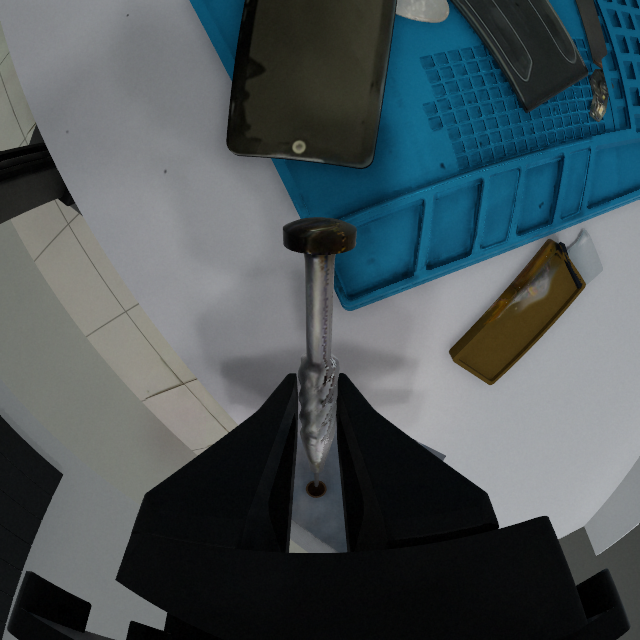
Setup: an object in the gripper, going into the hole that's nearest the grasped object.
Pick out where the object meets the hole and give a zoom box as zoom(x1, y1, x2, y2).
zoom(270, 420, 370, 520)
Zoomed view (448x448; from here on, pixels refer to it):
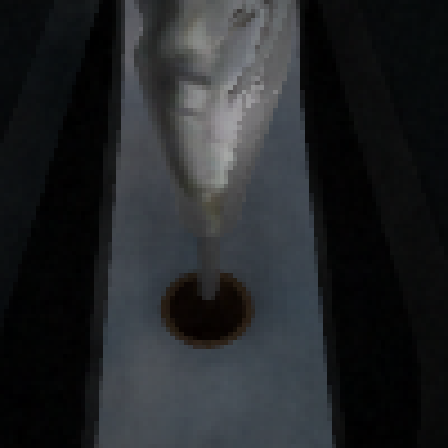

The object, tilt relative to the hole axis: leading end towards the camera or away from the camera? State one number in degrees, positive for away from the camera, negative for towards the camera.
0
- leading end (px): (208, 292)
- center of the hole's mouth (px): (207, 308)
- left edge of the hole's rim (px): (168, 308)
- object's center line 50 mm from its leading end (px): (210, 26)
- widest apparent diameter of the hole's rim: 76 px
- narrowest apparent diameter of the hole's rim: 64 px
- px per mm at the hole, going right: 8.9
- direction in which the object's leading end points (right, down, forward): [-0.01, 0.85, 0.53]
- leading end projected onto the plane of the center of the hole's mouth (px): (208, 294)
